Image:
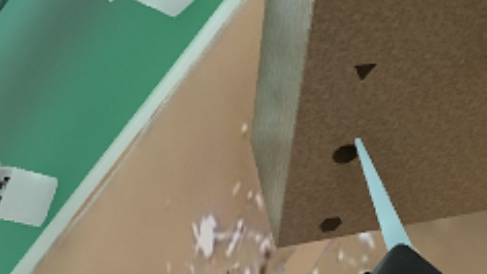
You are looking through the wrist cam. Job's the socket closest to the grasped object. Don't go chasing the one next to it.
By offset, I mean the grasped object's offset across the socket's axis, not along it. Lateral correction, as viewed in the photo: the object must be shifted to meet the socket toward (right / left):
Left
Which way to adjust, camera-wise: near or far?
Far.
